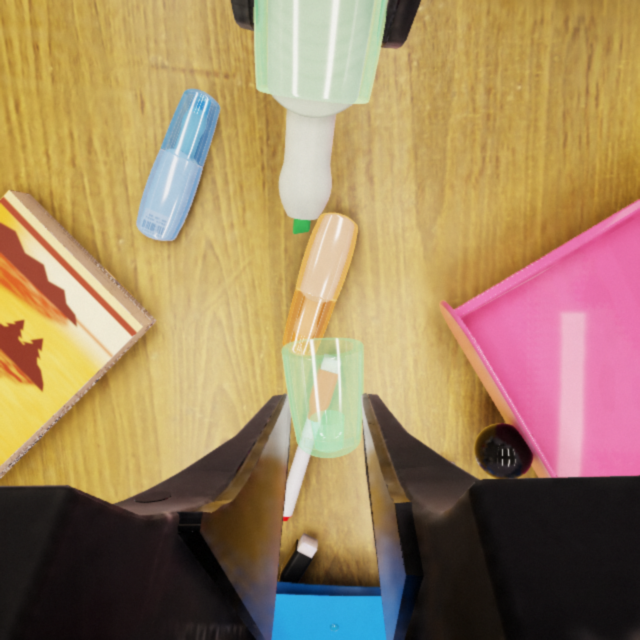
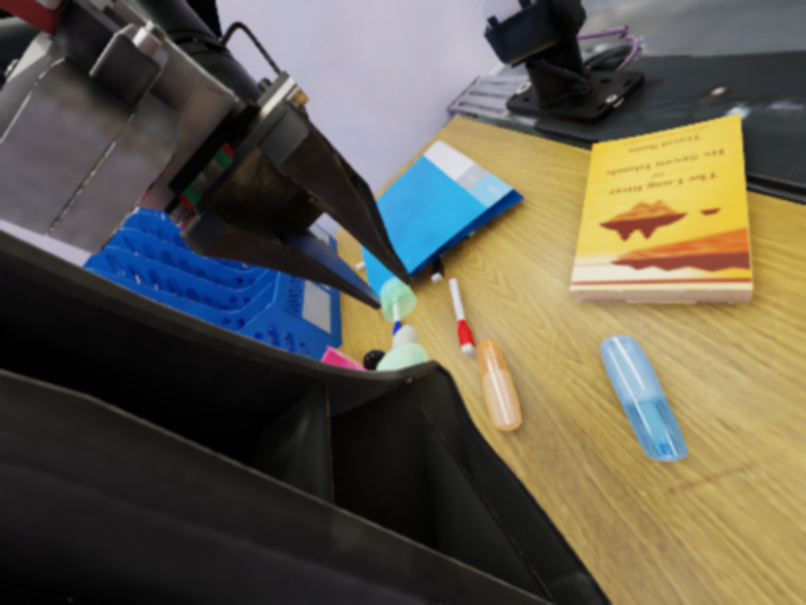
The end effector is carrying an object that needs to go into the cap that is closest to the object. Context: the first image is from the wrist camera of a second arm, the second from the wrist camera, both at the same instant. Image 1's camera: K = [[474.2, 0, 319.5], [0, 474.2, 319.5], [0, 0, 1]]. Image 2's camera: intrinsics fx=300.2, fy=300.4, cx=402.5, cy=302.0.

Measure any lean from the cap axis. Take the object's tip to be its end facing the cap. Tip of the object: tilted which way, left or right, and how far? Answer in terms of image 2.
14° to the right
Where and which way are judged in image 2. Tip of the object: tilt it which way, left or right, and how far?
14° to the left
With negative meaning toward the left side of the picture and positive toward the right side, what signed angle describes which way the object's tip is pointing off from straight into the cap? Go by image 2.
+14°
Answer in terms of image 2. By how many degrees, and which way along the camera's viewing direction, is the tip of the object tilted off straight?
8° away from the camera
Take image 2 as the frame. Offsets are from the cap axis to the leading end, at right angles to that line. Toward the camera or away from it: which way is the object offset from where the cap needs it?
Toward
